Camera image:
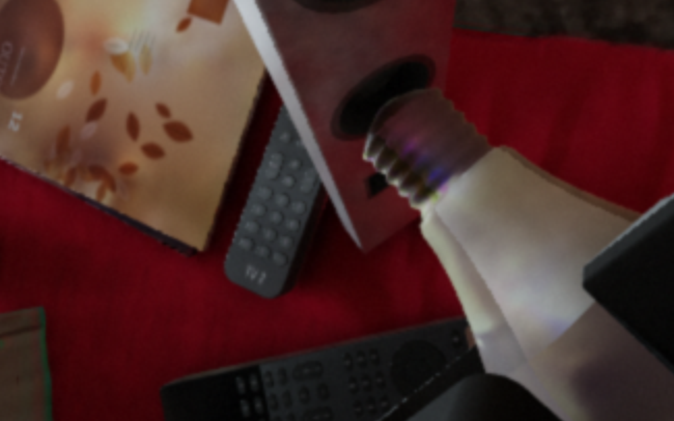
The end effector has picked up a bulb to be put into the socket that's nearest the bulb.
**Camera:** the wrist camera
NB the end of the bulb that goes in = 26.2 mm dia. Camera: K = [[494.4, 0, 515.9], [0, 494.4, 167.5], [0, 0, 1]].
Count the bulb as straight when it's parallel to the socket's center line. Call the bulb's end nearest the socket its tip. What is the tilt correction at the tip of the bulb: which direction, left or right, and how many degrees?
Right, 5°

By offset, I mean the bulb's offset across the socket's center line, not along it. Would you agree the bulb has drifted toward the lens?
Yes

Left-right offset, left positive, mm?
1.0 mm

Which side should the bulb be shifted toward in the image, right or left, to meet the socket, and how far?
Right, 1.0 mm

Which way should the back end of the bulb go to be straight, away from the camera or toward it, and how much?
Toward the camera, 7 degrees.

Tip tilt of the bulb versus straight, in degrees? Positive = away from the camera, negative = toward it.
-7°
